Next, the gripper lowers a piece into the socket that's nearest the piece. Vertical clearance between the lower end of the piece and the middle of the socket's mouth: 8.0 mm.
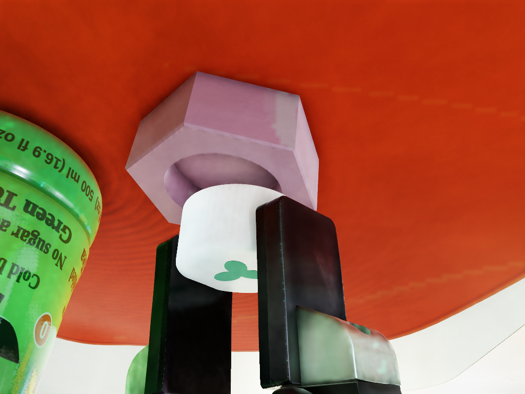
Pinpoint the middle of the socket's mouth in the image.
(223, 191)
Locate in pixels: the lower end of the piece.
(243, 213)
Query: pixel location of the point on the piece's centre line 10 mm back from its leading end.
(240, 249)
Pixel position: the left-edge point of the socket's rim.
(163, 181)
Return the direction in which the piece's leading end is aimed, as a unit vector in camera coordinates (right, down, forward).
[0.05, -0.86, 0.50]
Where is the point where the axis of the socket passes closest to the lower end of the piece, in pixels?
(218, 216)
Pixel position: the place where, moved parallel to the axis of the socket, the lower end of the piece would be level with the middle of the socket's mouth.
(246, 188)
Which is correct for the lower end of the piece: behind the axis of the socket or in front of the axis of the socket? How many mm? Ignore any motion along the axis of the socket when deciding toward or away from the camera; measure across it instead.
3.3 mm in front
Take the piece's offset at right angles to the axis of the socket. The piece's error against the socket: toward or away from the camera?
Toward
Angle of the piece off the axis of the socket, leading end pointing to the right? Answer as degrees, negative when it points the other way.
-4
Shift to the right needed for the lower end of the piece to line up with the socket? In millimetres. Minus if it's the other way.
-6.1
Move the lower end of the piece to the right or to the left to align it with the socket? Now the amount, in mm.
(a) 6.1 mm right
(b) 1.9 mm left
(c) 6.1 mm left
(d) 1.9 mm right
c
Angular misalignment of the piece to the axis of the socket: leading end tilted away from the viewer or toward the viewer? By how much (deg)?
4° toward
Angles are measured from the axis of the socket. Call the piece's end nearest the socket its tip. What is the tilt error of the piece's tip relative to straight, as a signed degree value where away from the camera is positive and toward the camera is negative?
-4°
